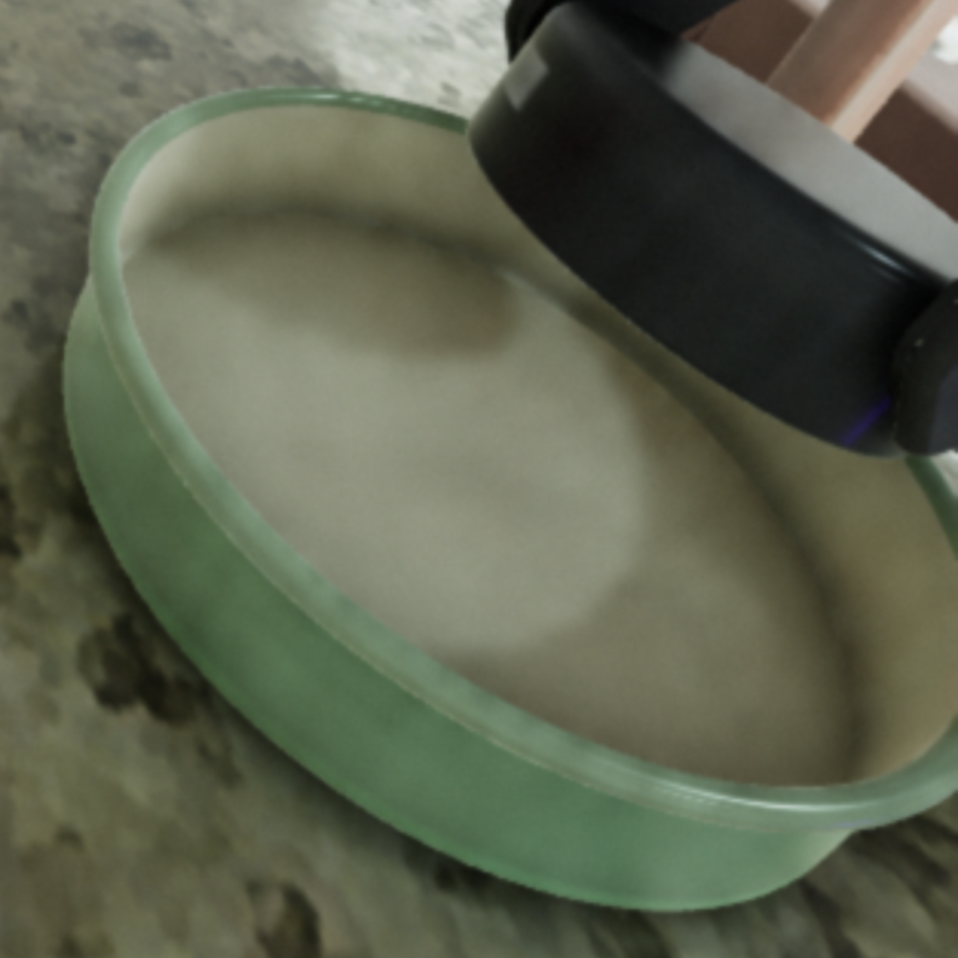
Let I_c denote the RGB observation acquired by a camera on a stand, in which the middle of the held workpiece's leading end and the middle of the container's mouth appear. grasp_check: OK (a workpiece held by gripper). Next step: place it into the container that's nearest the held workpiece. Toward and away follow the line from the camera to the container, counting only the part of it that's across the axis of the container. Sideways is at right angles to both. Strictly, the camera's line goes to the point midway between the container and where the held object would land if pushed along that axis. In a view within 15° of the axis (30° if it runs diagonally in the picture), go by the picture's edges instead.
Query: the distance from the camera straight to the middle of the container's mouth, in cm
12.3 cm
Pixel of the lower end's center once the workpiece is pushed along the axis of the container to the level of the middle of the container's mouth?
(630, 333)
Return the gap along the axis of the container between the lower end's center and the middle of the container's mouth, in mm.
7
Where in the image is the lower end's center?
(674, 270)
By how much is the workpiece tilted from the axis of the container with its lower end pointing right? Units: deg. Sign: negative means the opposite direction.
-6
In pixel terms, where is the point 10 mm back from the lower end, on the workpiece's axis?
(756, 179)
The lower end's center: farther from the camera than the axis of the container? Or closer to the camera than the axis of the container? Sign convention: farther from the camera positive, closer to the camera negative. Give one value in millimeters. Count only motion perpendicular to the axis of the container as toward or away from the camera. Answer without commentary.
12
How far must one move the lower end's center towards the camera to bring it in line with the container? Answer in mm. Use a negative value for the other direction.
12
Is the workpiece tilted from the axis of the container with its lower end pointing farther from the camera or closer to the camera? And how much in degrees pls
12° closer
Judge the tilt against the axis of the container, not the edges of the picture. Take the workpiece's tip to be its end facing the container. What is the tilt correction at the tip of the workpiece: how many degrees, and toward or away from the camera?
12° away from the camera
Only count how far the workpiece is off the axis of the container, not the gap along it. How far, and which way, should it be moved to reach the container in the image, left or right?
5 mm left
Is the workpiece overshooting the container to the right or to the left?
right
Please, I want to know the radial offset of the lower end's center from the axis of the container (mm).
13
